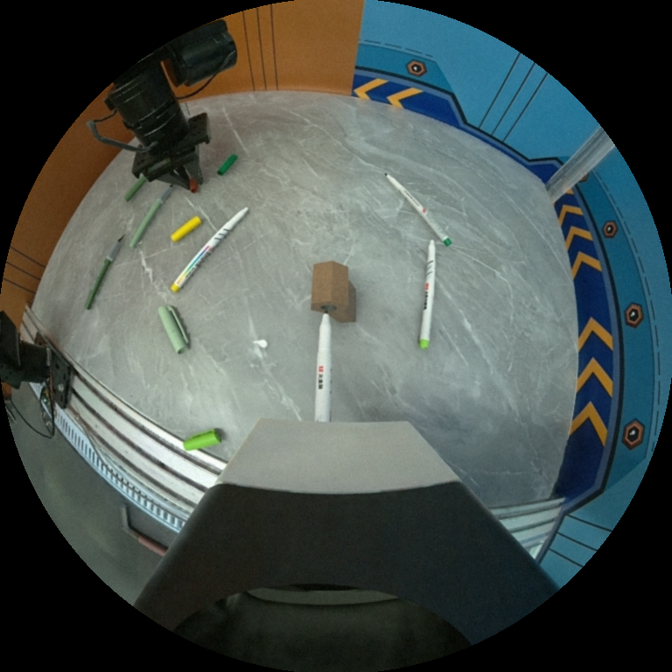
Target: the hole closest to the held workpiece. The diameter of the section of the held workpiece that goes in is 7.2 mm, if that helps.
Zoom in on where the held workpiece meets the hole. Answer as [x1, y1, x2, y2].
[280, 260, 380, 360]
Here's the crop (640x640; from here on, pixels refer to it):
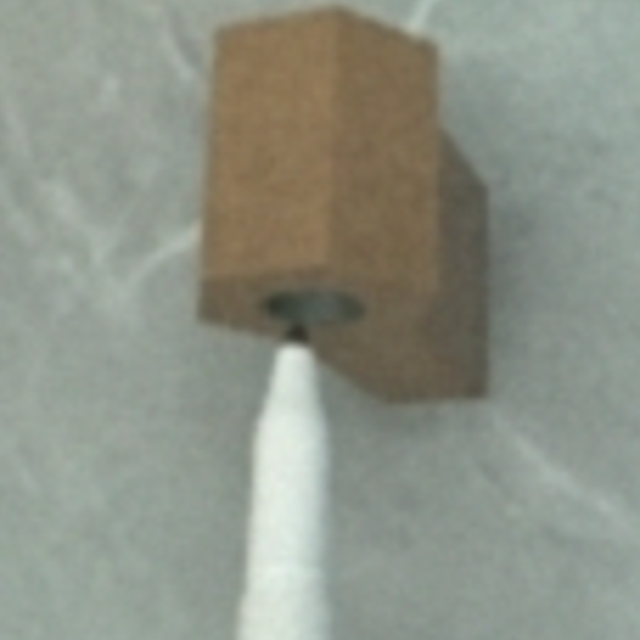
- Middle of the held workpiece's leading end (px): (296, 323)
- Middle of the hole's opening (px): (312, 307)
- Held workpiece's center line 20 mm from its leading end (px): (290, 486)
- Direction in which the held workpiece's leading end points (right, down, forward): [0.02, -0.92, 0.38]
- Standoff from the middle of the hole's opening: 4.7 mm
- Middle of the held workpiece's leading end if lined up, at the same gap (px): (310, 345)
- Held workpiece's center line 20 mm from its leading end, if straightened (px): (290, 496)
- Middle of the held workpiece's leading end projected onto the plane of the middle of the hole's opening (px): (298, 284)
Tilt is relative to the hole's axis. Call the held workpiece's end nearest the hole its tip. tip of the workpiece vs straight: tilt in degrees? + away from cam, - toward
+11°
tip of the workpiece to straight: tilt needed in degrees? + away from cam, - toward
-11°
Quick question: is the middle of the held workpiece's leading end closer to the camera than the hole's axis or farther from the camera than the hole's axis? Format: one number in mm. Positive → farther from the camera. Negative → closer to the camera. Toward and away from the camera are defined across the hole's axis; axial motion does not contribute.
-8.3
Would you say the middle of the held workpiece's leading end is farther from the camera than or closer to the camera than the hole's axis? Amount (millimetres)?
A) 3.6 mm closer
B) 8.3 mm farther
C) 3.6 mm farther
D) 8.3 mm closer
D
